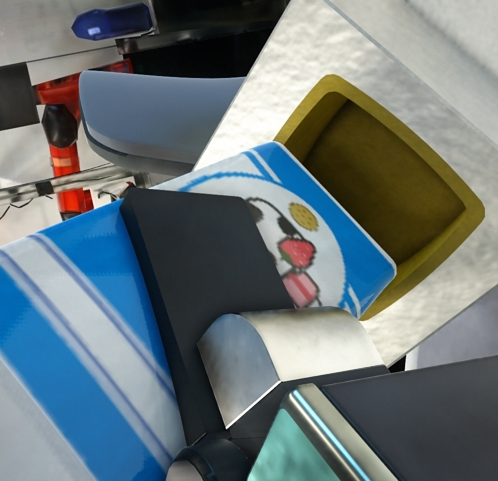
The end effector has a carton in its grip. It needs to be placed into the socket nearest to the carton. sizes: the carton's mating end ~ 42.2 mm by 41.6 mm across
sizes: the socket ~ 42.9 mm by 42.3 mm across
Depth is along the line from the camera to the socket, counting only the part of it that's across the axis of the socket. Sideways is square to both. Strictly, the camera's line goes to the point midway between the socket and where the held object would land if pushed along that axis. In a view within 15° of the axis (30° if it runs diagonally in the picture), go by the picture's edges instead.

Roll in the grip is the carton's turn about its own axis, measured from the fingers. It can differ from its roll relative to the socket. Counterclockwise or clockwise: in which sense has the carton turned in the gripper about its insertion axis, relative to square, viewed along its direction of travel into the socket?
Clockwise
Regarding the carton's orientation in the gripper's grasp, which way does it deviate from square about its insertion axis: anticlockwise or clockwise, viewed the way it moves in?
Clockwise
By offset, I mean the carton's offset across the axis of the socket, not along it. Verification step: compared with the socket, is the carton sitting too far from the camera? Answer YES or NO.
YES
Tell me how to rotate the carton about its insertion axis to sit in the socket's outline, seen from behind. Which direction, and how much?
Counterclockwise, 2 degrees
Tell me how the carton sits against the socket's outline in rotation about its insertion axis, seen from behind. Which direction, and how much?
Clockwise, 2 degrees
